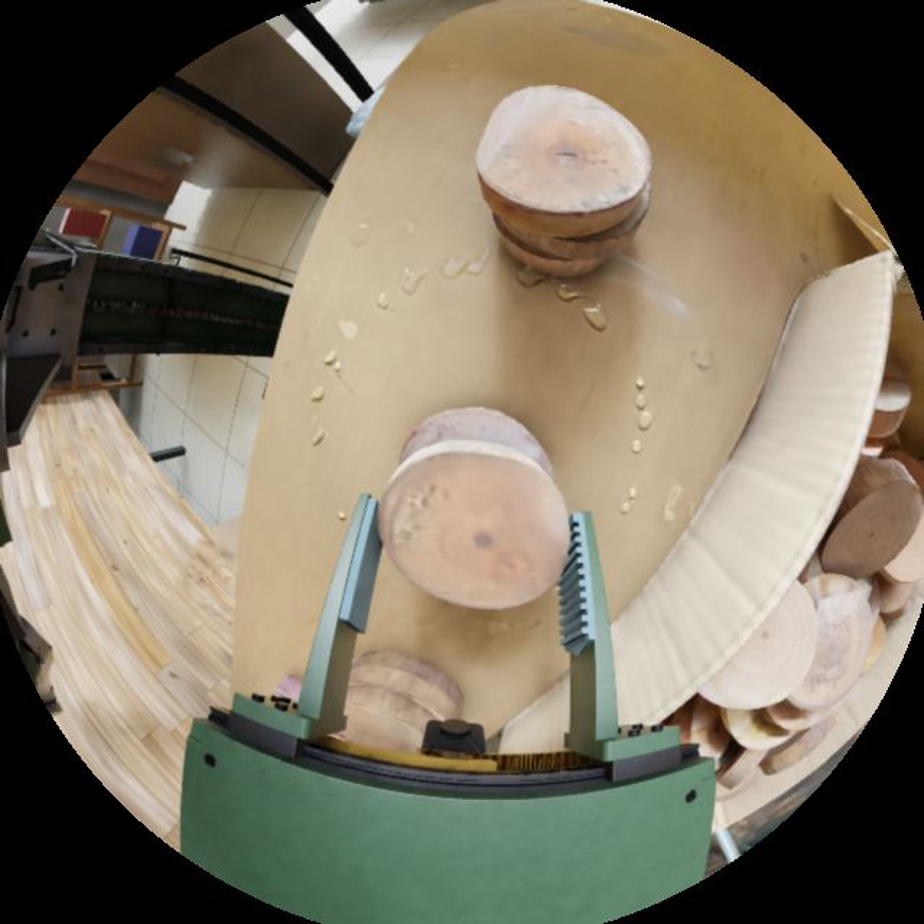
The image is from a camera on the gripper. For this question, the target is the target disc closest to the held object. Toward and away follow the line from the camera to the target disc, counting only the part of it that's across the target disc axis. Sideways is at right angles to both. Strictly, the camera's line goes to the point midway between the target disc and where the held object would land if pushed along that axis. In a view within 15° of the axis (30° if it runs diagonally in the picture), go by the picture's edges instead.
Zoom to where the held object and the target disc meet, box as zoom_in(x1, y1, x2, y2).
zoom_in(310, 320, 680, 690)
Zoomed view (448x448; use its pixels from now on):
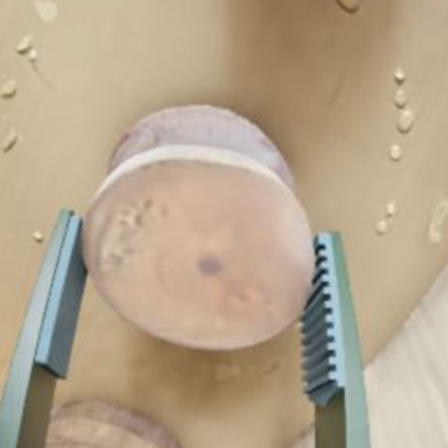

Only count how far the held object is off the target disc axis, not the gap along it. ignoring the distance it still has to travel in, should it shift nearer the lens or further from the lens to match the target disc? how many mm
nearer the lens, 8 mm

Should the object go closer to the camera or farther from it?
Closer

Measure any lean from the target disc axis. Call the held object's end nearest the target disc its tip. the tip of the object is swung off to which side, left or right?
left

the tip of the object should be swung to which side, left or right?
right

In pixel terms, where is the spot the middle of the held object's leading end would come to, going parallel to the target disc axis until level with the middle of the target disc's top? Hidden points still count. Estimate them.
[203, 229]

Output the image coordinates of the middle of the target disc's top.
[196, 201]

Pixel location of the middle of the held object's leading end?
[197, 241]
